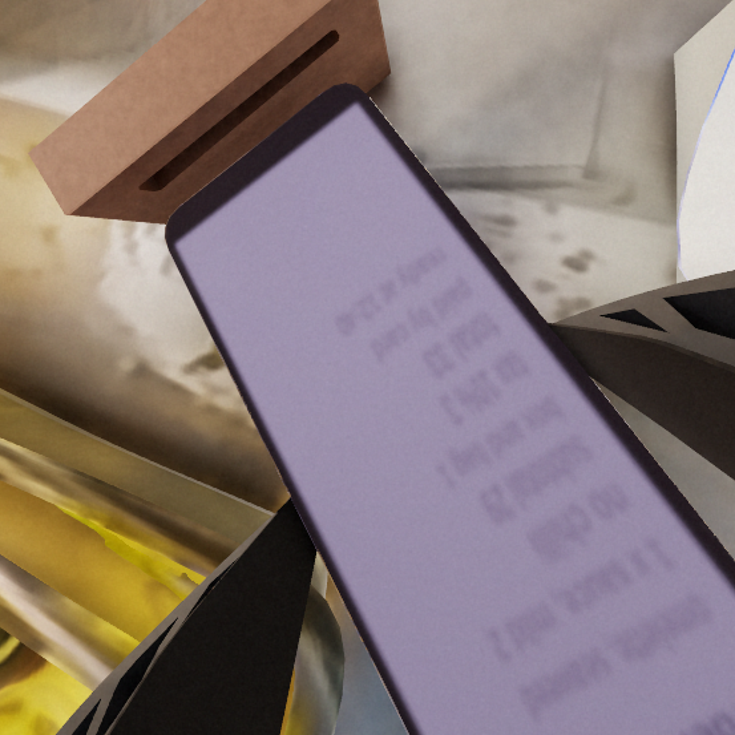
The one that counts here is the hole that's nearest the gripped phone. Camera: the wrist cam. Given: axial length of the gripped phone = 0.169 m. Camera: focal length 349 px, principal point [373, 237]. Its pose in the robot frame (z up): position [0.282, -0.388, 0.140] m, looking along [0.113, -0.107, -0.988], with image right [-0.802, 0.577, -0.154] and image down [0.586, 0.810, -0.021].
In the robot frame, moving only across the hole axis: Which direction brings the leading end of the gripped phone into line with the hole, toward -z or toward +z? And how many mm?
-z, 0.5 mm

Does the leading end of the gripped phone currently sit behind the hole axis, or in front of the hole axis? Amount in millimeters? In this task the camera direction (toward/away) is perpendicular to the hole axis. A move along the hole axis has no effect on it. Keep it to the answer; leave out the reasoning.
behind, 0.3 mm

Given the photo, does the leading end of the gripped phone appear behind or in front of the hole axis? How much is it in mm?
behind, 0.3 mm

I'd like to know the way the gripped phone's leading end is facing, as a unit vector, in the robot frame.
[0.00, -0.99, -0.15]

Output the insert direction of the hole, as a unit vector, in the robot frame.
[0.00, -1.00, 0.00]

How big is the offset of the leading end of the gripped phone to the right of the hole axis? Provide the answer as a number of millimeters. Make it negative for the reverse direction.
-3.0

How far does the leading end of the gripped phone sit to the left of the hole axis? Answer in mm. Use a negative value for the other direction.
+3.0

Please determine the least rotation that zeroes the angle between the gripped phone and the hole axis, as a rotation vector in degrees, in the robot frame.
[-9, 0, 0]

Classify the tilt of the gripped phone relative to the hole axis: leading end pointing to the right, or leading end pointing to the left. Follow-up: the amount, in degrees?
right, 2°

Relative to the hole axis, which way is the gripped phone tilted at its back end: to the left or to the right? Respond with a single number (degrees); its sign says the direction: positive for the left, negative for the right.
+2

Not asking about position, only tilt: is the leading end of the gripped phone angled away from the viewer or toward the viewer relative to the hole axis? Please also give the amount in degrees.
away, 9°

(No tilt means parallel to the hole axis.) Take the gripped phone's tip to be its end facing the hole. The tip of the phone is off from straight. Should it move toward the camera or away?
toward

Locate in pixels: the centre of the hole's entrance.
[239, 116]

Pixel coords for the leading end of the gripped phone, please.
[253, 153]

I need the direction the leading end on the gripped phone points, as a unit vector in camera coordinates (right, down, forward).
[-0.55, -0.80, 0.26]

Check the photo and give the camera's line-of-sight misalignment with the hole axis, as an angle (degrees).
57°

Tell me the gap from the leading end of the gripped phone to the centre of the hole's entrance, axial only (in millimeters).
12.3 mm

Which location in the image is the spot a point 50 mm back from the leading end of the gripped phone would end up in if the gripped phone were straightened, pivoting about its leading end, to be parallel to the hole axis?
[348, 290]

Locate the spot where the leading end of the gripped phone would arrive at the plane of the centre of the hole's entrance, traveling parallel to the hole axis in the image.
[231, 121]
